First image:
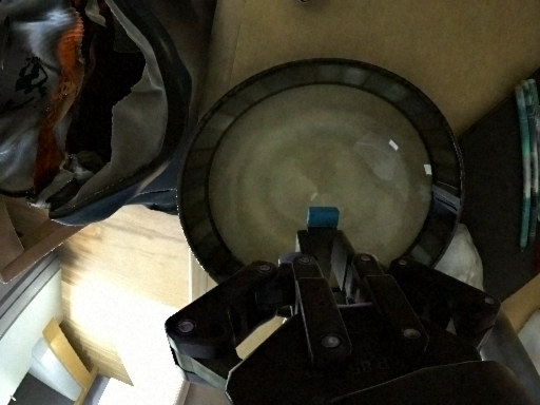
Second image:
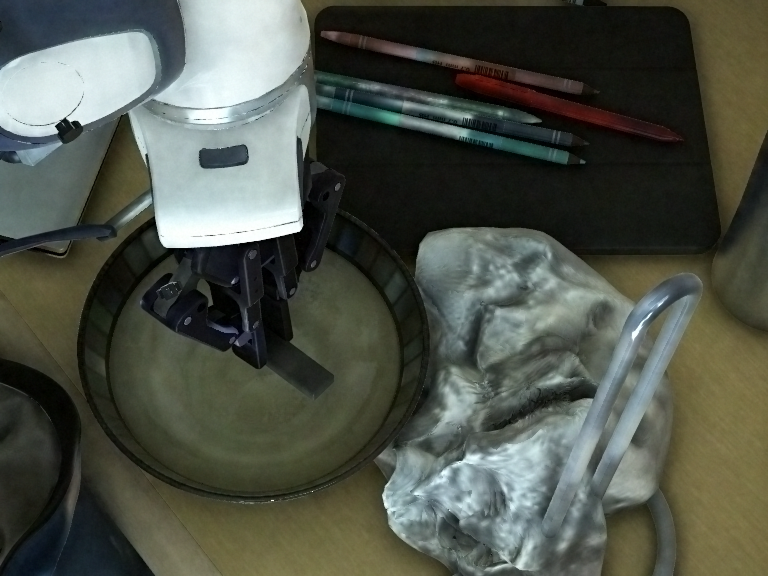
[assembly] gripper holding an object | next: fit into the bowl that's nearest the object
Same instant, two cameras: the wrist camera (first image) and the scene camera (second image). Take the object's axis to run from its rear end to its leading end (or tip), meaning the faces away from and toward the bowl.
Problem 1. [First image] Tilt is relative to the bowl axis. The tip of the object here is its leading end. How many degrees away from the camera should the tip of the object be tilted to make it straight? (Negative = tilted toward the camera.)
-4°

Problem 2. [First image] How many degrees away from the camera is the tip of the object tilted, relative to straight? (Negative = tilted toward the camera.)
4°

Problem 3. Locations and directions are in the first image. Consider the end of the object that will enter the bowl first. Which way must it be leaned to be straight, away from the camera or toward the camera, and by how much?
Toward the camera, 4°

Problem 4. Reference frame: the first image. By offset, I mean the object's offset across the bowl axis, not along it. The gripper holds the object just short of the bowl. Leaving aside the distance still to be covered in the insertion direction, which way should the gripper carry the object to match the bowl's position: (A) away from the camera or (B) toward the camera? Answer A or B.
B

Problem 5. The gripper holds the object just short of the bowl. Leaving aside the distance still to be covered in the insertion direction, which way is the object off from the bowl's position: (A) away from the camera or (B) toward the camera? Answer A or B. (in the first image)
A

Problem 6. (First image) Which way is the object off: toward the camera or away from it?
Away from the camera, 19.4 mm.

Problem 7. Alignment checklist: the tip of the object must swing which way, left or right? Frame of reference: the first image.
right

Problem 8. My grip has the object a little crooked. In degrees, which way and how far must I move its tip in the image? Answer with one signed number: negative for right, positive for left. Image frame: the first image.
-5°

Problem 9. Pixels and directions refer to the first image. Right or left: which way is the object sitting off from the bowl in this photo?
left

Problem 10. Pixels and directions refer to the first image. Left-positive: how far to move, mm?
-7.5 mm

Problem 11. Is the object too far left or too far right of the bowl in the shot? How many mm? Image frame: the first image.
Left, 7.5 mm
